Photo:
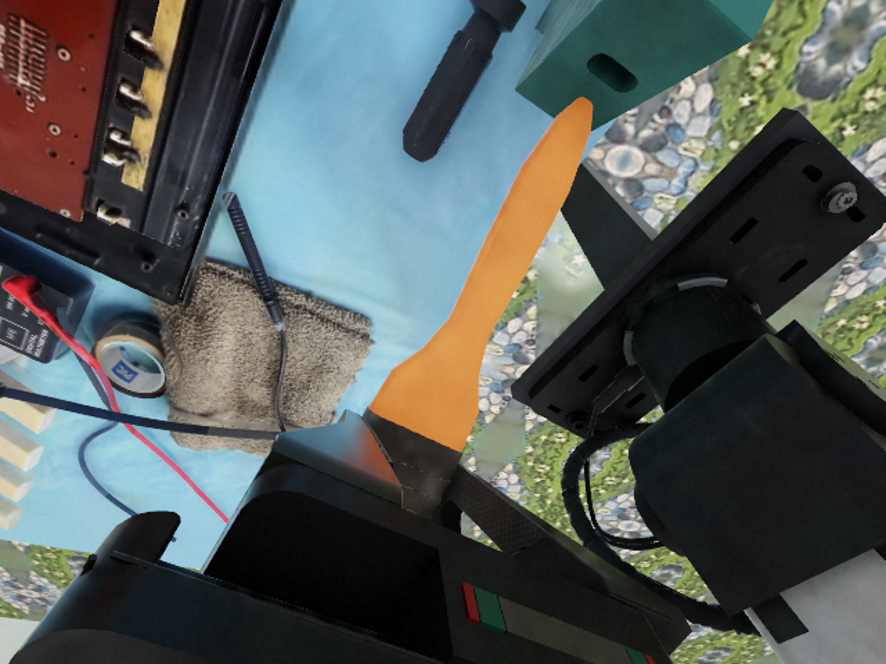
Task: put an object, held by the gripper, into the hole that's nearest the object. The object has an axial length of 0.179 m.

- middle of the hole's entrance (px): x=612, y=73
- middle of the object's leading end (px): x=584, y=103
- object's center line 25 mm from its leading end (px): x=548, y=172
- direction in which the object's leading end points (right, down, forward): [0.46, -0.89, 0.04]
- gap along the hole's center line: 0.0075 m
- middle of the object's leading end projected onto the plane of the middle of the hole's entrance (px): x=594, y=82
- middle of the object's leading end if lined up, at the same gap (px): x=600, y=95
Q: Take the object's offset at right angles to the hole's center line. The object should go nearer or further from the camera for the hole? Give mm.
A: Nearer, 7.0 mm.
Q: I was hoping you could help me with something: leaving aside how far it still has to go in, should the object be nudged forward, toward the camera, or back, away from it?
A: forward
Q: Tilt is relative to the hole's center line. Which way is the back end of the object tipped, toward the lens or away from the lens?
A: Toward the lens
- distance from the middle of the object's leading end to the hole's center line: 0.0078 m
